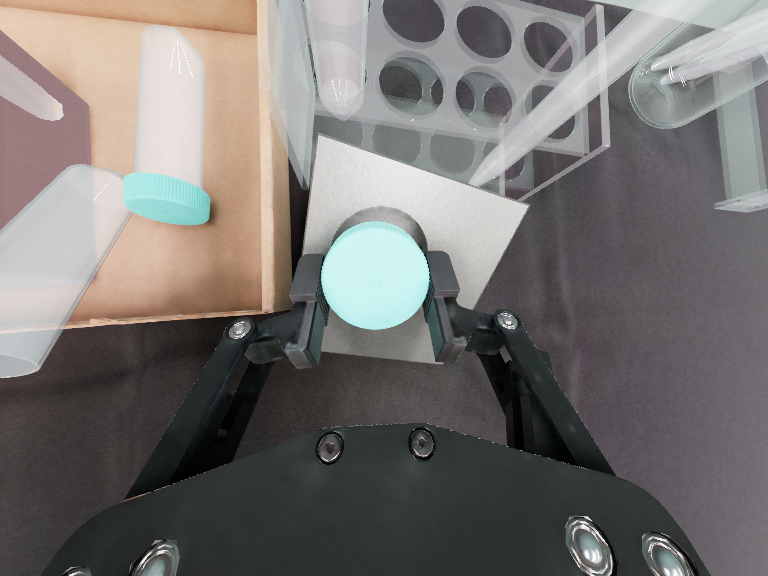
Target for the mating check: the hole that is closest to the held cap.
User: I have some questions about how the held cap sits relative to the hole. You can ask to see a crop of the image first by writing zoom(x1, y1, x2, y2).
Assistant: zoom(250, 150, 460, 360)
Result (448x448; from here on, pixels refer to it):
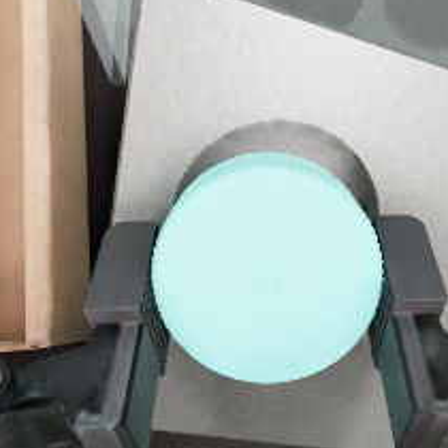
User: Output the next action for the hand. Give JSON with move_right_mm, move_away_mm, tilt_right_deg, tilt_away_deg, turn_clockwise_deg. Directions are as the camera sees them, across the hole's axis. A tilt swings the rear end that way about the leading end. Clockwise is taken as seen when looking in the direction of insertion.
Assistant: {"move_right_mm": 3.2, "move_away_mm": 0.3, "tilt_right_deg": 3, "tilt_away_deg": 9, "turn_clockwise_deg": 0}
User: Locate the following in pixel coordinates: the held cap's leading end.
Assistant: x=267, y=259
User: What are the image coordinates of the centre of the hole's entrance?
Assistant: x=277, y=229
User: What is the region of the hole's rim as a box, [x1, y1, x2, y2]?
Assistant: [171, 120, 378, 318]
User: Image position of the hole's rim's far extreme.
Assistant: x=300, y=314
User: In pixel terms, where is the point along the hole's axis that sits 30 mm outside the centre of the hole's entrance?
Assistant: x=303, y=309
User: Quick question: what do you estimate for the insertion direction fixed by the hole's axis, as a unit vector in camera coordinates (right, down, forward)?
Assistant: [-0.13, -0.48, 0.87]
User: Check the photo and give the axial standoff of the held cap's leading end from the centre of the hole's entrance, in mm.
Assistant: 12.3
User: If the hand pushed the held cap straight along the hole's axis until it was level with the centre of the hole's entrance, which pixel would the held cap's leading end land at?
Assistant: x=261, y=232
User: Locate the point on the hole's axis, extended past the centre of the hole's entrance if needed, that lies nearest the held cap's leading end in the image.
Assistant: x=286, y=256
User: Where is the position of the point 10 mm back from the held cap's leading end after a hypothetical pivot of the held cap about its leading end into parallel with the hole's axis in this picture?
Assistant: x=274, y=287
